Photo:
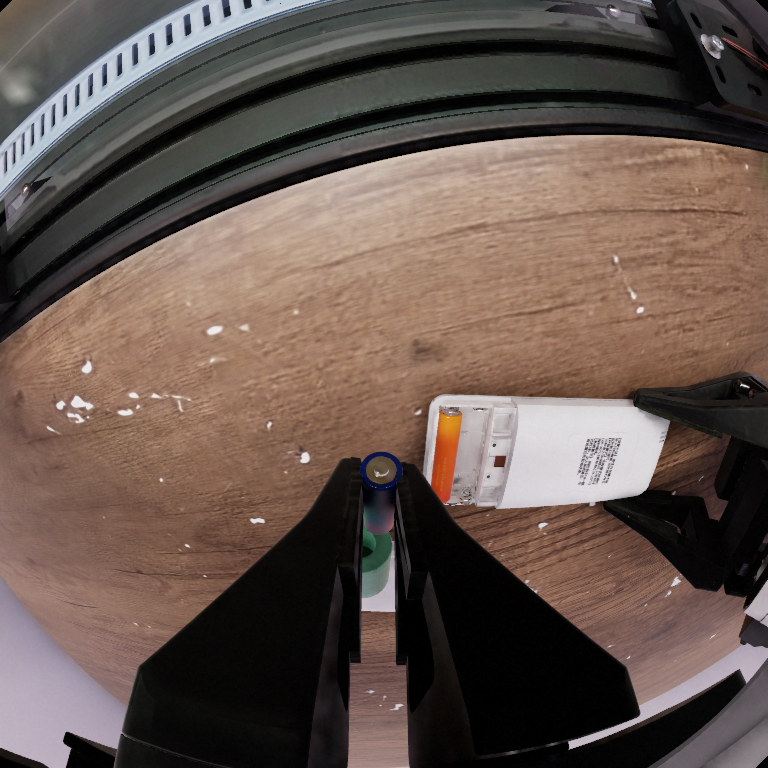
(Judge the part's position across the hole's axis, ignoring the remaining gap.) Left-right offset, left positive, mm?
-7 mm

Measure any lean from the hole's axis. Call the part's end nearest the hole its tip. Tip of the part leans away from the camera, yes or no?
Yes

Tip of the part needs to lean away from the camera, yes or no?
No

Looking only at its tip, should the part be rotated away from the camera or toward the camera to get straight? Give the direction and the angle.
Toward the camera, 9.8°

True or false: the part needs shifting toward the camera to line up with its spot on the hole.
True

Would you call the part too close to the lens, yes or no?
No
